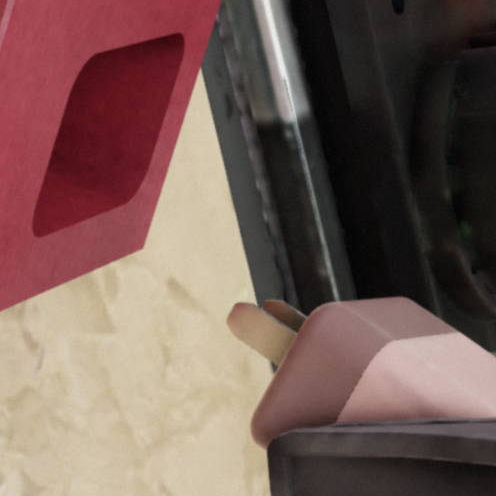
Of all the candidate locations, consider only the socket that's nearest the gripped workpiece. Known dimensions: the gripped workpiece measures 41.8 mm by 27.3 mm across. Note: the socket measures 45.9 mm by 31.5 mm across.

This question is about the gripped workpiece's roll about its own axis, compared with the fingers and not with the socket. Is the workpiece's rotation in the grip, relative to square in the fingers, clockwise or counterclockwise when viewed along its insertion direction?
Clockwise

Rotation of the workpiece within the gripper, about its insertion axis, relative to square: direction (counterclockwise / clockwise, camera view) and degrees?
clockwise, 12°

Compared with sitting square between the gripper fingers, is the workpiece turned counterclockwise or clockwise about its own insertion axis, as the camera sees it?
Clockwise

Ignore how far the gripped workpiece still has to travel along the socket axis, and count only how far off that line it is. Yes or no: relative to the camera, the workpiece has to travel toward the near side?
Yes

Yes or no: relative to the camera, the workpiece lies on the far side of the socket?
Yes

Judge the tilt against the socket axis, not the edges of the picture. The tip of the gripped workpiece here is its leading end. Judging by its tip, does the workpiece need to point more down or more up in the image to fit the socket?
down

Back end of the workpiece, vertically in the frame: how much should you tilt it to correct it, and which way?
10°, up

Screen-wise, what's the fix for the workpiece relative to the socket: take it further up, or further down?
Take it further up on the screen.

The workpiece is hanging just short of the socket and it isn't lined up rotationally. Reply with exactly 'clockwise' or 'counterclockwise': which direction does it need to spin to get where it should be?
counterclockwise

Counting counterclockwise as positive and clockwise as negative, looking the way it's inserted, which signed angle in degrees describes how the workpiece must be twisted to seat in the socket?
7°

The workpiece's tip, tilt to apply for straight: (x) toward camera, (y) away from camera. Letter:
x

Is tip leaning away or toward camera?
away

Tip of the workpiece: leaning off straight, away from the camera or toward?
Away
